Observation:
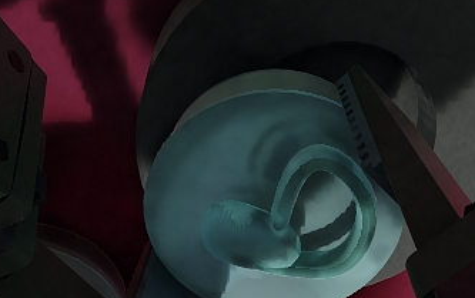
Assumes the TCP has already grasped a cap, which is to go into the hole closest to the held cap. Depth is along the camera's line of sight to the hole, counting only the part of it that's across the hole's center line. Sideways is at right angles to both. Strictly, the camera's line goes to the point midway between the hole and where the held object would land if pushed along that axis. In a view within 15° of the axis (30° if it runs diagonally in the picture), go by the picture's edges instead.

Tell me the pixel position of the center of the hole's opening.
(335, 143)

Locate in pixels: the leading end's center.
(275, 170)

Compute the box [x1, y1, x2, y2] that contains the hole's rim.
[227, 40, 436, 232]

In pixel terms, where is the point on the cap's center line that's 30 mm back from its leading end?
(275, 233)

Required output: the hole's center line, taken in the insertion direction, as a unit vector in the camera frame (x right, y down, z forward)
[-0.16, -0.36, 0.92]

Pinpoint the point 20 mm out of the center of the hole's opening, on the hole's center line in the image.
(353, 177)

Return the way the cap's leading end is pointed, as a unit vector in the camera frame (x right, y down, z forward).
[-0.02, -0.35, 0.94]

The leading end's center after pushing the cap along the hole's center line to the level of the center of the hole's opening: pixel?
(272, 158)

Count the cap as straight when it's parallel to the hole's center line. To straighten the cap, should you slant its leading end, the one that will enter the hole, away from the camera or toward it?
toward

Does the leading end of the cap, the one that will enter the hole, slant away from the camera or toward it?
away

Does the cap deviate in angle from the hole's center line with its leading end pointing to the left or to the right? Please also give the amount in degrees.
Right, 7°

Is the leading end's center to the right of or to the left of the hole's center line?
Left

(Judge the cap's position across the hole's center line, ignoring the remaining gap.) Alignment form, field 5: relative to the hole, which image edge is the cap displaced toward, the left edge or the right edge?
Left edge

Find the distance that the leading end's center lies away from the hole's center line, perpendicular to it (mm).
20.1 mm
